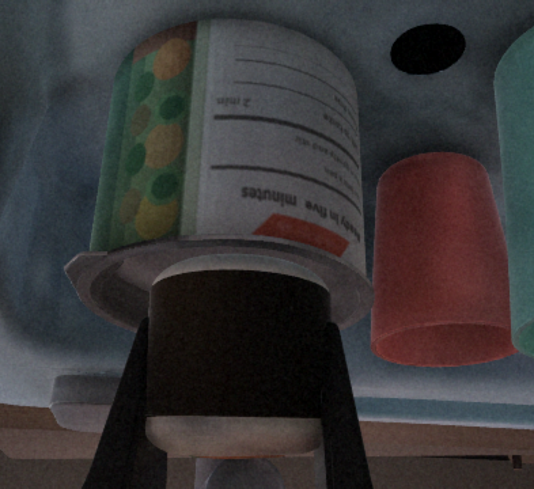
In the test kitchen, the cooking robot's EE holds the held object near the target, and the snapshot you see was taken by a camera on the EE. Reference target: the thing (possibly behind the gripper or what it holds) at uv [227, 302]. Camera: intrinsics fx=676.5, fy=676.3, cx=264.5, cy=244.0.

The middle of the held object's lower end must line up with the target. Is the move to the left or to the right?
Left

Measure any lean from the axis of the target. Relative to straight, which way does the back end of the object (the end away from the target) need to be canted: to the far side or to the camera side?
Camera side

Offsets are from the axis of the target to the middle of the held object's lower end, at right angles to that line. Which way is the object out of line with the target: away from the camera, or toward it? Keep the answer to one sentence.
It is out of line toward the camera.

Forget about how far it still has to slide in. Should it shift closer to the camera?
No
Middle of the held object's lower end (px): [242, 271]
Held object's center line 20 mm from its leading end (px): [239, 380]
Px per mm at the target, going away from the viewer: 1.6
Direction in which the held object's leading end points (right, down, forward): [0.01, -0.95, 0.30]
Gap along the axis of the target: 4.7 mm
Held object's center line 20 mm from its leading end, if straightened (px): [238, 377]
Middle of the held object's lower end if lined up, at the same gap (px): [226, 322]
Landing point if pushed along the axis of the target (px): [242, 249]
